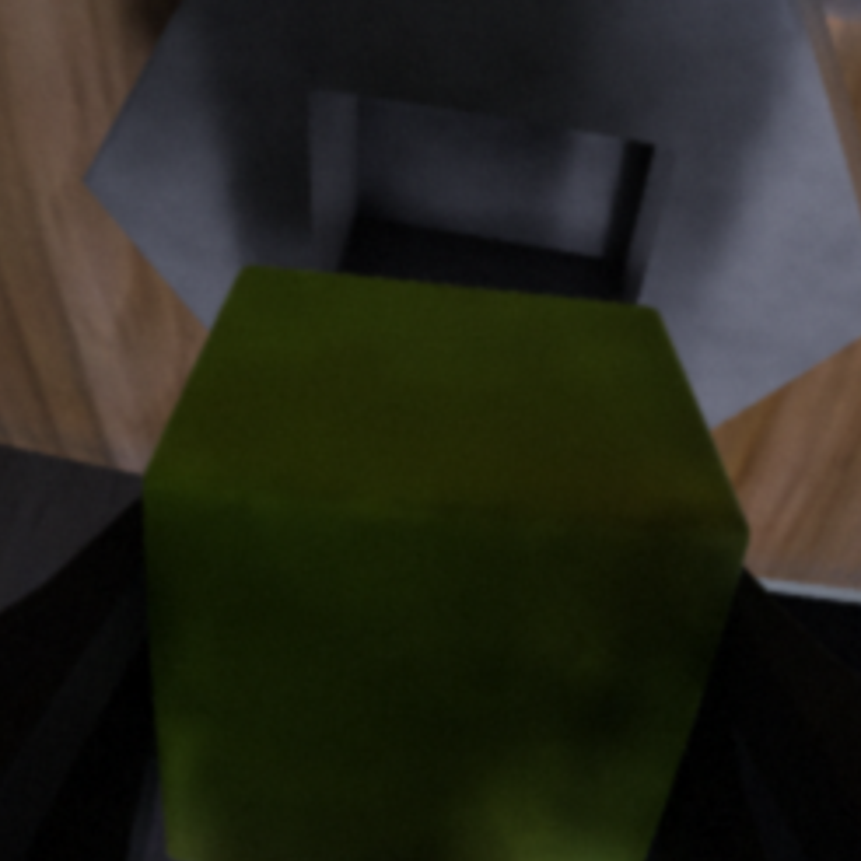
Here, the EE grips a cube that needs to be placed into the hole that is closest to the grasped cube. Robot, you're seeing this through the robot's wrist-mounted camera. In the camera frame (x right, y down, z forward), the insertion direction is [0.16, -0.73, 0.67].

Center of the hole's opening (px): (477, 248)
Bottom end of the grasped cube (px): (430, 464)
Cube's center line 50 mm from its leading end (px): (423, 707)
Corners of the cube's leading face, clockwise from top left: (240, 259), (660, 303), (589, 629), (232, 597)
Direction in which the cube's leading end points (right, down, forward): [-0.01, -0.39, 0.92]
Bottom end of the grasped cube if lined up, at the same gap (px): (427, 467)
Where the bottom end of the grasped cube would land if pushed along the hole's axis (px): (479, 245)
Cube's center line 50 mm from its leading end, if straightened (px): (355, 796)
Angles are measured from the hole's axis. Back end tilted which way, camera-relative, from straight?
Toward the camera.
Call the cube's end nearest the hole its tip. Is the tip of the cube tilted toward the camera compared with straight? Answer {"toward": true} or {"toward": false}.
{"toward": false}
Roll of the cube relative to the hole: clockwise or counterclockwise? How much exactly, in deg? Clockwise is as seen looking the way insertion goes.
0°
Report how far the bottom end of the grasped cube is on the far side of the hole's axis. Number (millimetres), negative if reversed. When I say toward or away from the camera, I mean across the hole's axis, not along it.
-1.0
